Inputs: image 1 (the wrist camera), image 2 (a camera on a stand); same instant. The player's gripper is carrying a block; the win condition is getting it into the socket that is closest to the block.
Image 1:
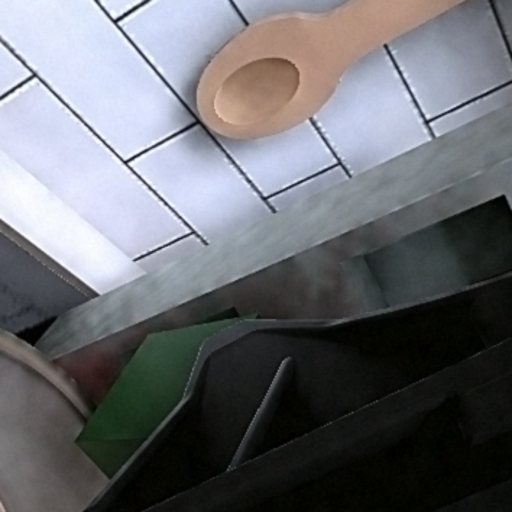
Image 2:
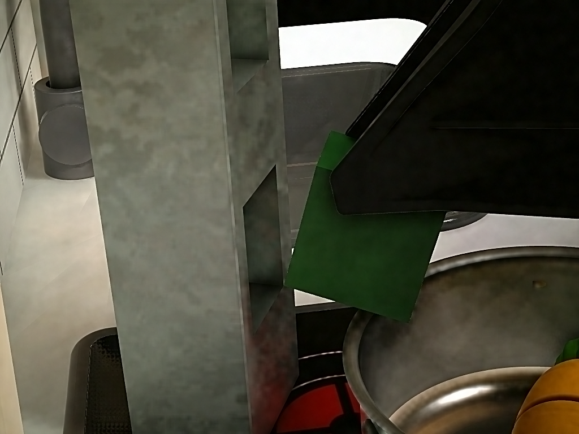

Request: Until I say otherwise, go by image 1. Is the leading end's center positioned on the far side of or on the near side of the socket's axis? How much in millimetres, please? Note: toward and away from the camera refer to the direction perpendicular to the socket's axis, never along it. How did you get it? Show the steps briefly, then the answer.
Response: Image 1: leading end at (226, 360), socket at (200, 372)
Image 2: leading end at (307, 207), socket at (264, 249)
Let g be the gap along the axis, d the offset away from image 1's camera, and s the offset to the right in image 1
s ≈ 5.5 mm
In image 1 it looks -5.5 mm out along the axis: 0.64 g + 0.77 d - 0.02 s = -5.5
In image 2 it looks 11.1 mm out along the axis: 0.95 g + 0.28 d + 0.11 s = 11.1
Solving: g = 17.4 mm, d = -21.4 mm
So: 21.4 mm to the near side

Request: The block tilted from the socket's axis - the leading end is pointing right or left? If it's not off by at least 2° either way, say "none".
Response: right

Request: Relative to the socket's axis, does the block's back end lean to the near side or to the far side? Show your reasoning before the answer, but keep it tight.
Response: If it were straight, the block would be seen about 38° from end-on
It's seen about 55° from end-on
Its back end leans 55 - 38 = 17° to the far side, so its leading end points to the near side
So: far side

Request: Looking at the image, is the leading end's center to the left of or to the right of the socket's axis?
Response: right

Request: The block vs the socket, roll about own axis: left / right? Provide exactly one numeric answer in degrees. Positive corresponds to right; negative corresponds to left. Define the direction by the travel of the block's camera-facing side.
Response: 2
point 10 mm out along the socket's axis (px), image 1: (191, 392)
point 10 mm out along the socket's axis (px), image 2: (295, 252)
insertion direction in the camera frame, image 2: [-0.96, -0.08, 0.28]
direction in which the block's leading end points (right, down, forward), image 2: [-0.96, -0.28, 0.06]
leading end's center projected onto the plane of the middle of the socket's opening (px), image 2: (250, 202)
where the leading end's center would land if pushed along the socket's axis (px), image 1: (240, 325)
